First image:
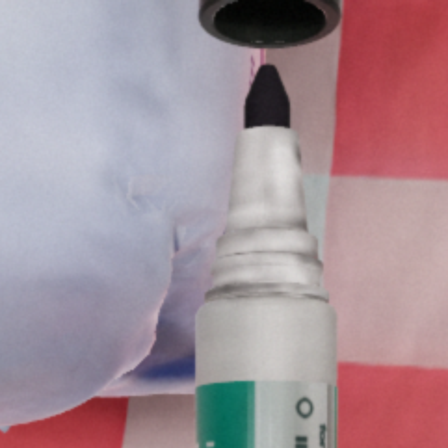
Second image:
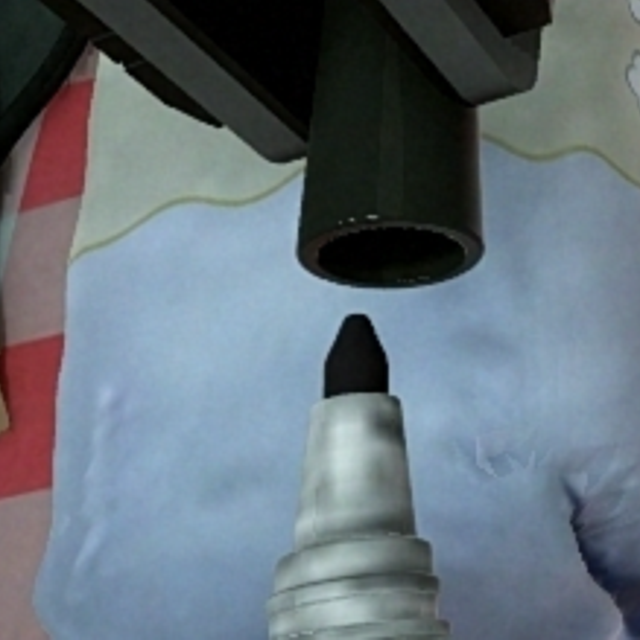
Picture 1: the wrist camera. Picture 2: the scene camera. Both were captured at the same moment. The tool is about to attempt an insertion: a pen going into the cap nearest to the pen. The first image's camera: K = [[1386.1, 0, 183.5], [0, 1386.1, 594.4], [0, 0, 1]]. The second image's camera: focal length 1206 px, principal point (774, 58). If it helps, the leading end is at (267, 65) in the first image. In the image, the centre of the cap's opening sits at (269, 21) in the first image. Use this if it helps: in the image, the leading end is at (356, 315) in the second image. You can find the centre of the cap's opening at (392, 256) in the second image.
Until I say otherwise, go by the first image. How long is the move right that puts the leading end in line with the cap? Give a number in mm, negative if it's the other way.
0

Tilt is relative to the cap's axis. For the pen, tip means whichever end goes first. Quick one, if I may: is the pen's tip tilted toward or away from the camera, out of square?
Toward

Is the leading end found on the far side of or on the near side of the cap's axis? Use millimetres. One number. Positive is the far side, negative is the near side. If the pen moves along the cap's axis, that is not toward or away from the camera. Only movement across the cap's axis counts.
-5

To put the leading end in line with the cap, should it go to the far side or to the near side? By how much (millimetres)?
5 mm to the far side

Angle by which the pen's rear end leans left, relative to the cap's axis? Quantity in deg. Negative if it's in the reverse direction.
-1

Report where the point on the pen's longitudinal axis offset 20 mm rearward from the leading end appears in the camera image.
(266, 248)

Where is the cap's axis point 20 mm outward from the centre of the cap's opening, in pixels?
(266, 196)

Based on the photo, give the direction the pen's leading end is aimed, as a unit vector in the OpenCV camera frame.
[0.00, -1.00, -0.04]

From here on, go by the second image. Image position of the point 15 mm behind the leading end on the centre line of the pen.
(355, 498)

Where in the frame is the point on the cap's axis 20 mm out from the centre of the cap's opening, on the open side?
(386, 482)

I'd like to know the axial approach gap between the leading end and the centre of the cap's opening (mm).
7

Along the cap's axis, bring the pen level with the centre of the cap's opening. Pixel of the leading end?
(359, 241)

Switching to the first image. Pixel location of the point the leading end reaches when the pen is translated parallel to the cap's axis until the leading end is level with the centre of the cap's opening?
(268, 3)

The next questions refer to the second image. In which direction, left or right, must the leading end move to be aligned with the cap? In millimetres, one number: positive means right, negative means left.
+3

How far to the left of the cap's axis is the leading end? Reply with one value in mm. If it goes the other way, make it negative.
+3

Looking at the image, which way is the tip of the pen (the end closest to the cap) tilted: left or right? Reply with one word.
left

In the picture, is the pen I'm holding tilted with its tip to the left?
Yes
